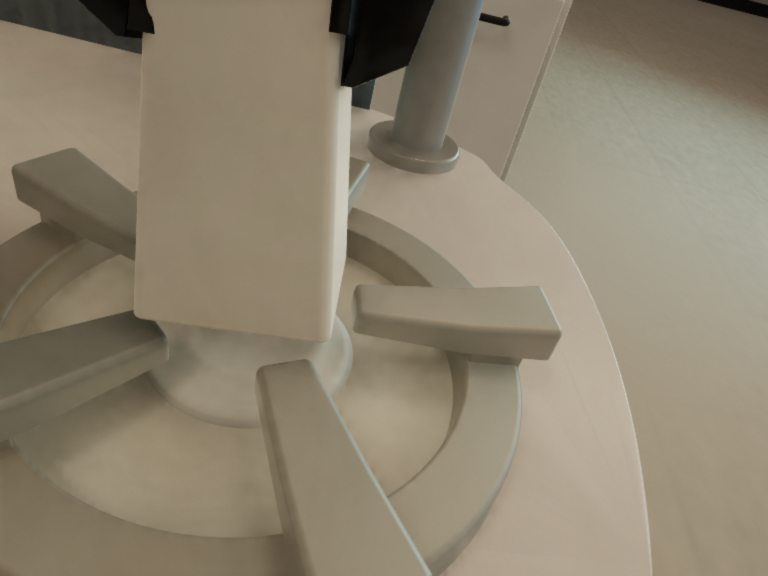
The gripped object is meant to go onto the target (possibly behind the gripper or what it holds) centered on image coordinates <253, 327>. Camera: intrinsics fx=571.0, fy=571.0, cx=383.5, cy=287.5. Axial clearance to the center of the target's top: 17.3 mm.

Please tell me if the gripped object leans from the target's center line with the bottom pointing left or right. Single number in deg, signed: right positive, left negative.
2.2

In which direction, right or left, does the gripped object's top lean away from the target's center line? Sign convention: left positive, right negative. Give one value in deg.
2.2

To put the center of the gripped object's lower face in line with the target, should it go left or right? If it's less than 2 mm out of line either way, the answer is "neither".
neither

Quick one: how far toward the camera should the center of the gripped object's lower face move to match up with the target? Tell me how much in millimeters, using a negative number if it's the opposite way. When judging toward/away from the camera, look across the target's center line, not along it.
-4.5

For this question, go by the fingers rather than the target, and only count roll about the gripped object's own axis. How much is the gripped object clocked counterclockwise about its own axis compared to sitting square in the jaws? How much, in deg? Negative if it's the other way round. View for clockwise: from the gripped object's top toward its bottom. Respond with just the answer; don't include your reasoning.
0.8

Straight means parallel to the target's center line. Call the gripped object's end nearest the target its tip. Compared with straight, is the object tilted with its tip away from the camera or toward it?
It's tilted with its tip toward the camera.

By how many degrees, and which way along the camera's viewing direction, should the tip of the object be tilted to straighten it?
7.7° away from the camera

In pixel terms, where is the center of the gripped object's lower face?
(253, 282)

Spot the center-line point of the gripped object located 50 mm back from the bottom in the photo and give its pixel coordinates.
(261, 23)

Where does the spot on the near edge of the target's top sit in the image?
(248, 385)

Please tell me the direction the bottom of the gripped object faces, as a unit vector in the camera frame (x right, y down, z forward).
[-0.14, 0.85, 0.51]

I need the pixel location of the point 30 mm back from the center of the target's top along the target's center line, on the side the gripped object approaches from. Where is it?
(262, 220)

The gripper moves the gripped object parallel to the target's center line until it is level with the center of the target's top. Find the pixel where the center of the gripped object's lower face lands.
(248, 341)

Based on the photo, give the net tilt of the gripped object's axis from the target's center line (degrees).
8.0 degrees
